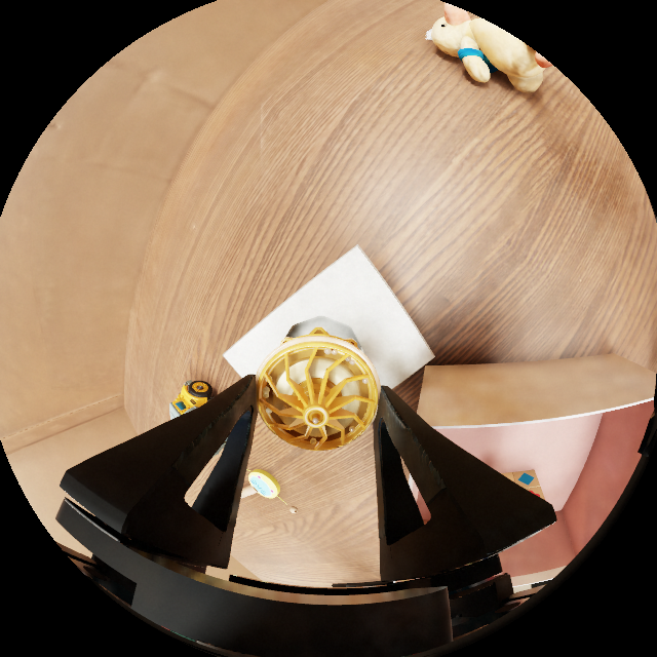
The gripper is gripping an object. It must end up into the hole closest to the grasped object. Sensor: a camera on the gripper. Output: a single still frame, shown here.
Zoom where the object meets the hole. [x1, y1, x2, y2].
[200, 290, 380, 470]
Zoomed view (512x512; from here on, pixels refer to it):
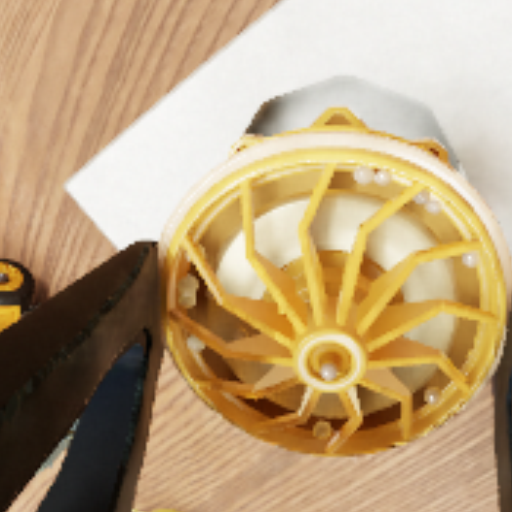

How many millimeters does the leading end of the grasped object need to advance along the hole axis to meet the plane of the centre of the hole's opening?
29 mm

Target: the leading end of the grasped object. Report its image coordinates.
(336, 253)

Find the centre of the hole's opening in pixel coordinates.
(343, 196)

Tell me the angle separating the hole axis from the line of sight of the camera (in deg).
20

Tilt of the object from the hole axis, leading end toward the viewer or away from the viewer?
Away

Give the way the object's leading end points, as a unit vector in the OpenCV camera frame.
[0.00, -0.17, 0.99]

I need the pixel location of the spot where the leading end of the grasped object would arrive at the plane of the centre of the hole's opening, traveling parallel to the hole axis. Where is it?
(341, 197)

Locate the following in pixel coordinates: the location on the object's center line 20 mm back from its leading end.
(331, 304)

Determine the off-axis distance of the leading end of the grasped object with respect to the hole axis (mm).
0
